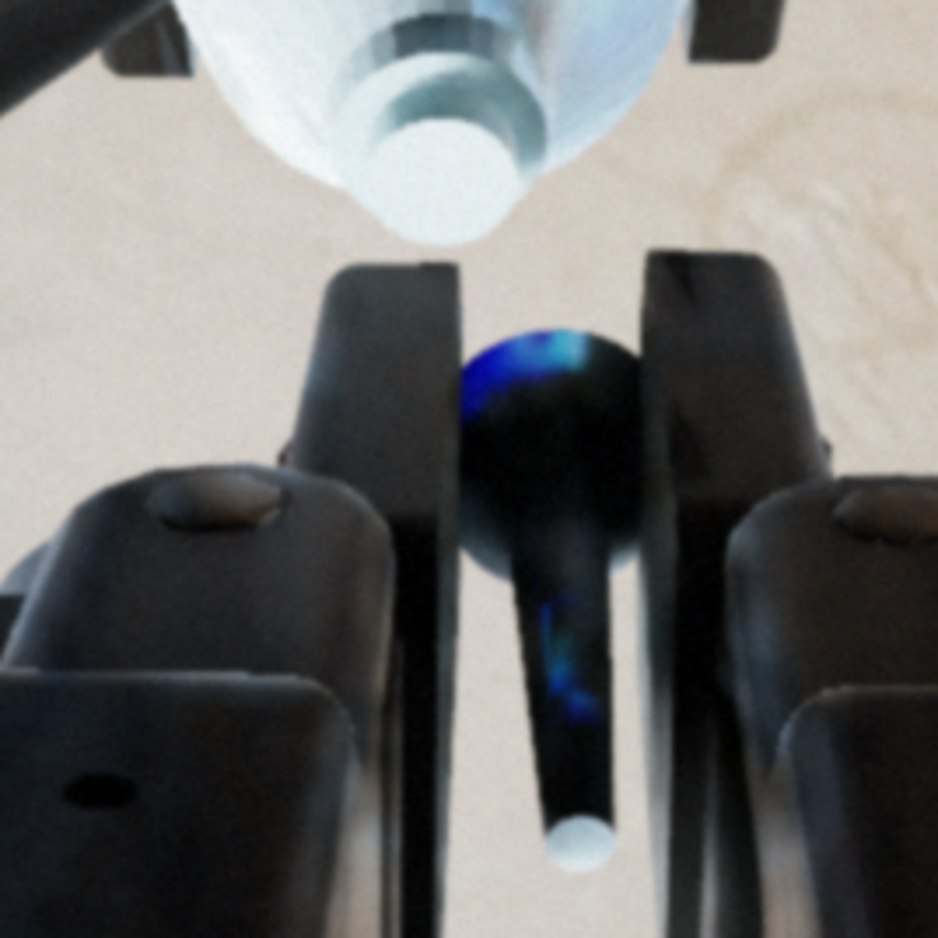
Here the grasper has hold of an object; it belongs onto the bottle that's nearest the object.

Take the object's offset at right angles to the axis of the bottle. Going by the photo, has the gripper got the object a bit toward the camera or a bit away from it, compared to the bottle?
A bit toward the camera, 1.8 mm.

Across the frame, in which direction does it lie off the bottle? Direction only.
right

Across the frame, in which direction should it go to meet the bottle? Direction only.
left

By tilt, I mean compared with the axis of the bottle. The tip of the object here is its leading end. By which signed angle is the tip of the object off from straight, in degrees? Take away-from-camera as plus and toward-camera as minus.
+4°
